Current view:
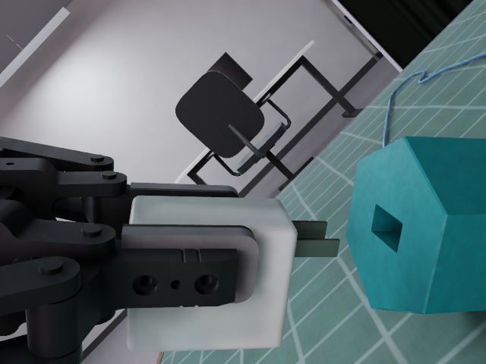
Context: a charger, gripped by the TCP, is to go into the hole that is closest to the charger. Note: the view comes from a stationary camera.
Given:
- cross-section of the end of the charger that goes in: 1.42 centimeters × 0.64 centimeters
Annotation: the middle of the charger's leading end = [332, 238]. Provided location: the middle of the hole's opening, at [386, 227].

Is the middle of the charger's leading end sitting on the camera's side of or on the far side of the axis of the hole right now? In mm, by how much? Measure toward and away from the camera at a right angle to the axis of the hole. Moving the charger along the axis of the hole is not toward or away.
6 mm to the camera's side
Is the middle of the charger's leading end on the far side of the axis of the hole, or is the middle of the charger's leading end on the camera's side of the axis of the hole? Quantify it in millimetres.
6 mm to the camera's side
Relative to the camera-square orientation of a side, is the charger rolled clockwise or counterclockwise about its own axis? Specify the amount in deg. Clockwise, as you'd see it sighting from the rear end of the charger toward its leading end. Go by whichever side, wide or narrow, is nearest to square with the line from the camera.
28° clockwise
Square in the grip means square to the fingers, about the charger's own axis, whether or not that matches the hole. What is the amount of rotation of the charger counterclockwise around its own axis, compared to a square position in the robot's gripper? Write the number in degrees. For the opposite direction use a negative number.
-1
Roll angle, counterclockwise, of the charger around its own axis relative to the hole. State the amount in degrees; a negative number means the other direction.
-3
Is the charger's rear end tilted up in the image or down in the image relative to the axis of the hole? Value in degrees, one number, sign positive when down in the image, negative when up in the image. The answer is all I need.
-2
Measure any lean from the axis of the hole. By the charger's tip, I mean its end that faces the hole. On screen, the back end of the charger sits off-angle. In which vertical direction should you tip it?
Down
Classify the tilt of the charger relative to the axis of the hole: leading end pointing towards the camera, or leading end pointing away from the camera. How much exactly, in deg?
4° towards
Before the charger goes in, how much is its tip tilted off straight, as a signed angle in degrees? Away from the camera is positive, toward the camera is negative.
-4°
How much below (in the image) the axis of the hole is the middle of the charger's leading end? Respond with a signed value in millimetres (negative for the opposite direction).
3
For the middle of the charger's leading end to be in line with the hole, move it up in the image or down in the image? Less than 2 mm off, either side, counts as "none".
up
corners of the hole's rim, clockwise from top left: [375, 203], [403, 223], [396, 253], [370, 230]
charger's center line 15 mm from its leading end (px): [288, 238]
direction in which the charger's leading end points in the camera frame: [0.98, 0.03, 0.17]
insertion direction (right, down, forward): [0.97, 0.01, 0.24]
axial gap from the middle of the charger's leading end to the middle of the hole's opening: 24 mm
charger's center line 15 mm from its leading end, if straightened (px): [289, 239]
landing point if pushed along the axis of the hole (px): [396, 237]
